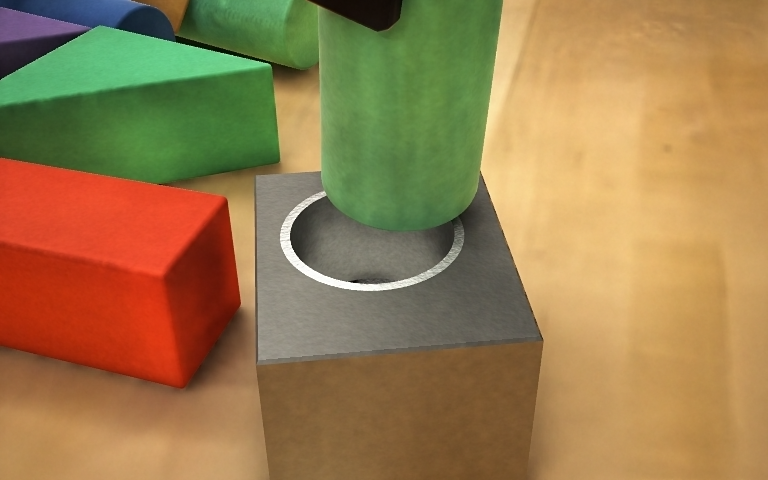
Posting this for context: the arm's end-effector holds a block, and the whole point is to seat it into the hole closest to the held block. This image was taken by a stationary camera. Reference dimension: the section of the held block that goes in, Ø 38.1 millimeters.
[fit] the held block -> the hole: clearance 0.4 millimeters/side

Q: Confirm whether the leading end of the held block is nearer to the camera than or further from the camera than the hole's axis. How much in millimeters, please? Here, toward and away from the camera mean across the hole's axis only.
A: further, 12.4 mm

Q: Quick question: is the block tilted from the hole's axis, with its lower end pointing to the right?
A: no

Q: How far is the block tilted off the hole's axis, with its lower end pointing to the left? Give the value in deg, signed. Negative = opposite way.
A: 2

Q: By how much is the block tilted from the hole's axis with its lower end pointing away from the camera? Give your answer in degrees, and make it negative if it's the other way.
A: 9

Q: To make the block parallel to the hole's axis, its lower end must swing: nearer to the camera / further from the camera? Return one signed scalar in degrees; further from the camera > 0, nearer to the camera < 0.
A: -9

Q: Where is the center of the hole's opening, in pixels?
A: [372, 232]

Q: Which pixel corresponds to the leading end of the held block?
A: [399, 178]

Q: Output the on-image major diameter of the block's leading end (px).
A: 156 px

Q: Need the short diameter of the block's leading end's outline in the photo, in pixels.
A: 104 px

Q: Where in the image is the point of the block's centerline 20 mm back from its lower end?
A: [403, 113]

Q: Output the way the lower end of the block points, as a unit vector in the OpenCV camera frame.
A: [-0.03, 0.70, 0.71]

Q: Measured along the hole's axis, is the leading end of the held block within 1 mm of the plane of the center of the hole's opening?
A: no

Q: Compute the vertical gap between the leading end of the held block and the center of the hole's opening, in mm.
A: 7.0 mm

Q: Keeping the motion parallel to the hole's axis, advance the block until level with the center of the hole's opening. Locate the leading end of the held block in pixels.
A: [399, 202]

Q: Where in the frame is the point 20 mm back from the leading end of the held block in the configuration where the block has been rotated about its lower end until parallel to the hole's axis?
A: [400, 105]

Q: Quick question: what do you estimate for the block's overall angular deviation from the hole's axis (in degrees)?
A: 9°
